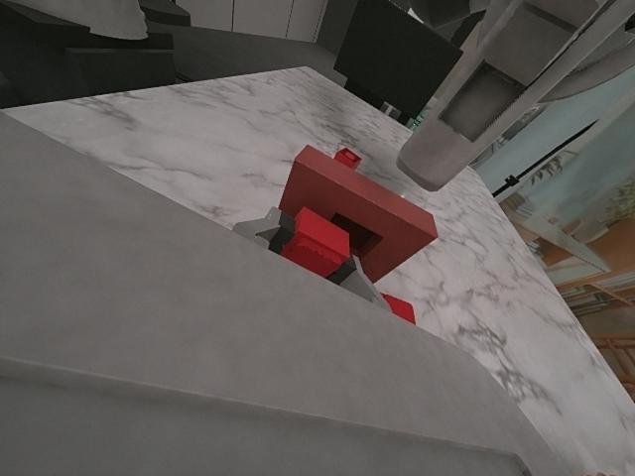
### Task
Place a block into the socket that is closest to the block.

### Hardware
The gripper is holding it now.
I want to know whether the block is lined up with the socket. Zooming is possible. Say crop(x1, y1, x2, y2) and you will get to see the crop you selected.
crop(230, 120, 450, 340)
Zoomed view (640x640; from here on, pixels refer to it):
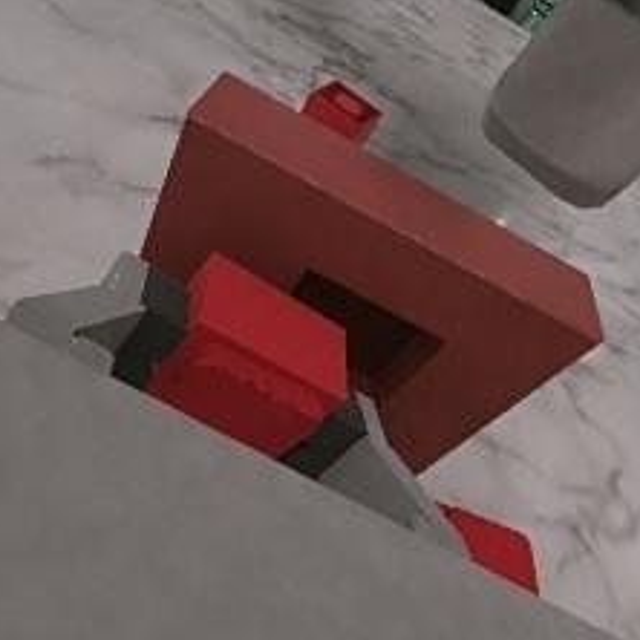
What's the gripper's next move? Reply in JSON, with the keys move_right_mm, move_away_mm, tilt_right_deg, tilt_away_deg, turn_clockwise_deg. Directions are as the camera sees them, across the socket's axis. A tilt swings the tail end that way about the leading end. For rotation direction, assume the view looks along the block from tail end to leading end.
{"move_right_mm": 21.6, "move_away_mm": 1.4, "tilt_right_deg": -10, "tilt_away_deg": 1, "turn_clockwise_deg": -11}
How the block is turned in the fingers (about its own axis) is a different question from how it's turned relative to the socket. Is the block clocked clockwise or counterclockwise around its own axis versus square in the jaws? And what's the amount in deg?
Counterclockwise, 2.0 degrees
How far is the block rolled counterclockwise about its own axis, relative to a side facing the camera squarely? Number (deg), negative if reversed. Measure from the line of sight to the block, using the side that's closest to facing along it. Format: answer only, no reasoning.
-27.3
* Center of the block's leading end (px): (238, 336)
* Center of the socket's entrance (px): (339, 352)
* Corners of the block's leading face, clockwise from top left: (214, 250), (345, 329), (257, 403), (139, 343)
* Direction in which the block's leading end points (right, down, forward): [0.09, -0.71, 0.70]
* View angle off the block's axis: 44.9 degrees
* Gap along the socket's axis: 6.4 mm
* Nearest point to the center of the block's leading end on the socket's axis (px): (334, 372)
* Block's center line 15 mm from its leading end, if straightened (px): (216, 387)
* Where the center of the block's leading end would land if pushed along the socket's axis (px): (247, 317)
